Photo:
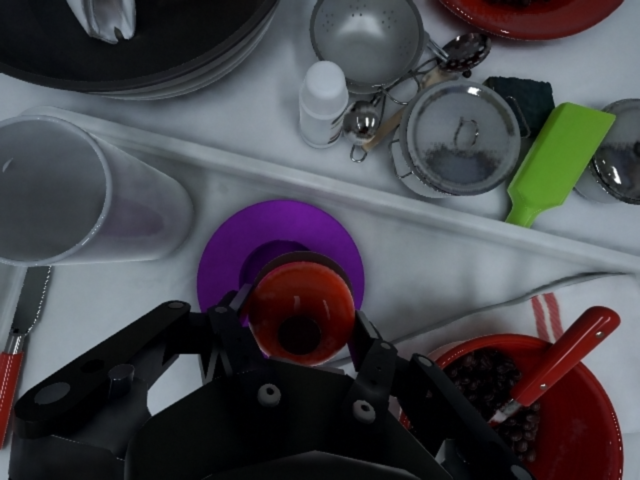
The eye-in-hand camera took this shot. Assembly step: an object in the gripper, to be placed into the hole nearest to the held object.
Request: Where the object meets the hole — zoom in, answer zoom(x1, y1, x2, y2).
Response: zoom(200, 200, 420, 420)
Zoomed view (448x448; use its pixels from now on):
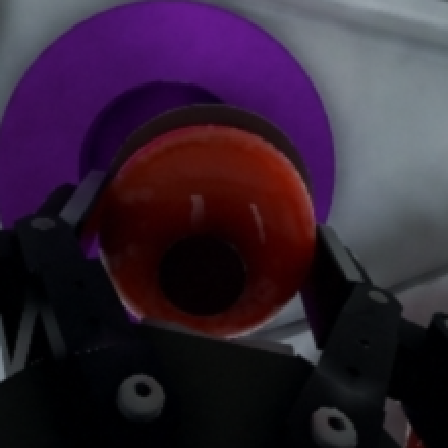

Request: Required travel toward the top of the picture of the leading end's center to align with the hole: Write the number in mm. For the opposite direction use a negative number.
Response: 7.6

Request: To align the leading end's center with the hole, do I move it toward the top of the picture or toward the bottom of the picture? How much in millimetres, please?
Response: Up, 7.6 mm

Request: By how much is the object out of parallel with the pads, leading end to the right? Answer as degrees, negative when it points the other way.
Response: 1

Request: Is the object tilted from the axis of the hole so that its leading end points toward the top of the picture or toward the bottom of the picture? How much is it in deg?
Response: Up, 16°

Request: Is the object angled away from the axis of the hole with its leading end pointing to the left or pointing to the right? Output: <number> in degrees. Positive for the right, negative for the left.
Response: 1
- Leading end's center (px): [209, 203]
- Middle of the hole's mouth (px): [166, 167]
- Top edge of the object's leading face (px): [209, 102]
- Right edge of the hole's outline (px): [254, 166]
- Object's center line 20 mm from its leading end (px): [207, 234]
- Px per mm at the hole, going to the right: 2.4
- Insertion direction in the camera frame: [-0.05, 0.05, 1.00]

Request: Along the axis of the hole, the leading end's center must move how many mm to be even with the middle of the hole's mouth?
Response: Hard to tell from nearly end-on: probably 31 to 53 mm. A side view would settle it.
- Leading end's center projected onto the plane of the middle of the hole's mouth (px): [211, 185]
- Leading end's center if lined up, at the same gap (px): [154, 181]
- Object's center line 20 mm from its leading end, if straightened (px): [208, 216]
